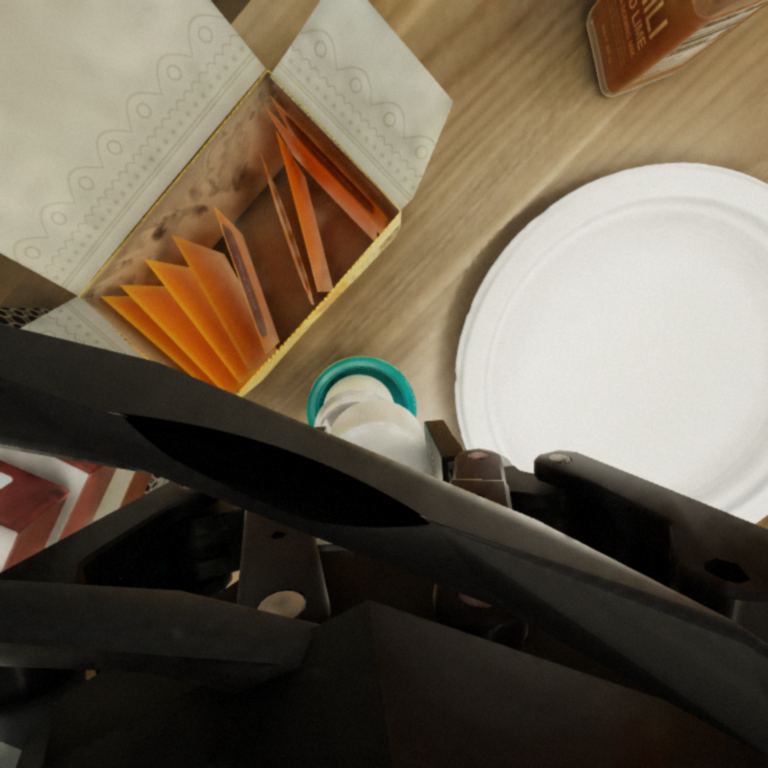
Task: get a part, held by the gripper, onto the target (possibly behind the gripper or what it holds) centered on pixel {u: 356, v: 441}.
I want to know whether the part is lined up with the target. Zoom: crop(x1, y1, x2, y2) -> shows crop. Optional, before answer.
crop(270, 290, 490, 510)
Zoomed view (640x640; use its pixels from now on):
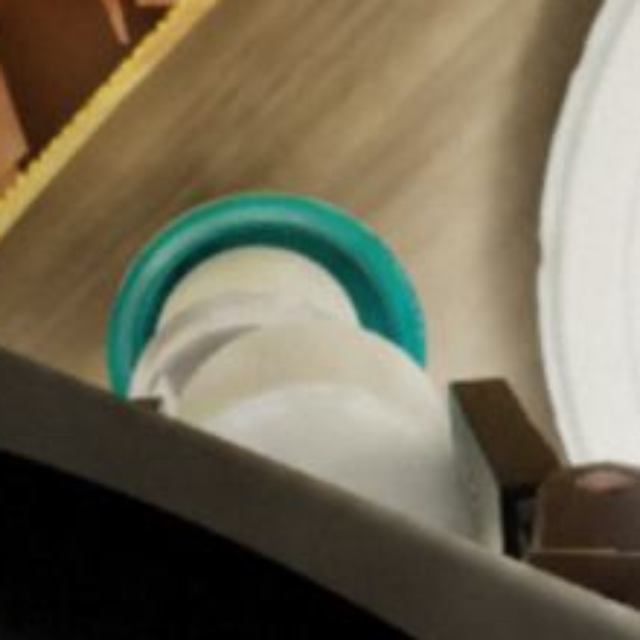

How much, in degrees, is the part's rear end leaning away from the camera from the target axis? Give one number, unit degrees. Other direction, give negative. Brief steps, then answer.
If it were straight, the part would be seen about 19° from end-on
It's seen about 27° from end-on
Its rear end leans 27 - 19 = 8° farther from the camera, so its leading end points closer to the camera
Answer: 8

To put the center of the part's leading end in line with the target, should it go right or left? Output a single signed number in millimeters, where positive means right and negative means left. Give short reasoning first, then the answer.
Leading end at (309, 449), target at (251, 441)
Gap along the axis ≈ 9.4 mm
Pushed straight on, it lands at (309, 424)
Its miss has a component of 57.0 px right
Scale that way ≈ 8.1 px/mm
Offset = 57.0 / 8.1 = 7.0 mm
Answer: -7.0

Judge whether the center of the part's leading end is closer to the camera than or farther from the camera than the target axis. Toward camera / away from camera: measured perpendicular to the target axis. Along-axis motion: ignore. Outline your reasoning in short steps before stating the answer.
Leading end at (309, 449), target at (251, 441)
Gap along the axis ≈ 9.4 mm
Pushed straight on, it lands at (309, 424)
Its miss has a component of 19.9 px closer to the camera
Scale that way ≈ 7.74 px/mm
Offset = 19.9 / 7.74 = 2.6 mm
Answer: Closer

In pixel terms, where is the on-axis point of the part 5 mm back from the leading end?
(310, 469)

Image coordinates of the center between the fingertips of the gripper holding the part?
(312, 469)

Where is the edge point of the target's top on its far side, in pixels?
(245, 555)

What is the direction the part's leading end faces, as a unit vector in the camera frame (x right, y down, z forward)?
[-0.04, -0.32, 0.95]

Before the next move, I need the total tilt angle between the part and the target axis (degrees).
7
